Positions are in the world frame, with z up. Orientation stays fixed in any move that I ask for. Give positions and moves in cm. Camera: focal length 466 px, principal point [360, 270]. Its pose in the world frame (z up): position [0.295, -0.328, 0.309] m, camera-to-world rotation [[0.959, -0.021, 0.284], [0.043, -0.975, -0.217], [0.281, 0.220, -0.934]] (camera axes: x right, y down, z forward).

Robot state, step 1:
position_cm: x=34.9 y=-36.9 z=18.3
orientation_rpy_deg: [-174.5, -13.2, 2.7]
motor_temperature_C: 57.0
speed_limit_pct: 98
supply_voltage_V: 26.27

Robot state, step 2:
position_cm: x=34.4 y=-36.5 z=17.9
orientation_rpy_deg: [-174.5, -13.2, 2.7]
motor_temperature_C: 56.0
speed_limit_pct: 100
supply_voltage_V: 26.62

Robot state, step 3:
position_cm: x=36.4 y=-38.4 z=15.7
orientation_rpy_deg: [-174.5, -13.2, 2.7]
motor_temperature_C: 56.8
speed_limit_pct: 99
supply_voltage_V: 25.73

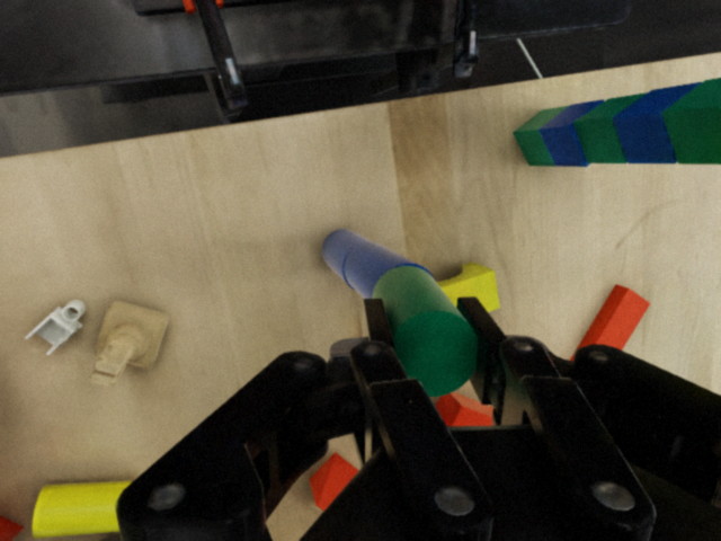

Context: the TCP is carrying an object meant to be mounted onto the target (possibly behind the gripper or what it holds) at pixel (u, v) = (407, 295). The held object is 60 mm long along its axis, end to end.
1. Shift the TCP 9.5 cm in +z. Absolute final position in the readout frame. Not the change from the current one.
x=36.4 y=-38.4 z=25.2

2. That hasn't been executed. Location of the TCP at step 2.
x=34.4 y=-36.5 z=17.9

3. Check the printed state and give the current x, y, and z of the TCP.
x=36.4 y=-38.4 z=15.7
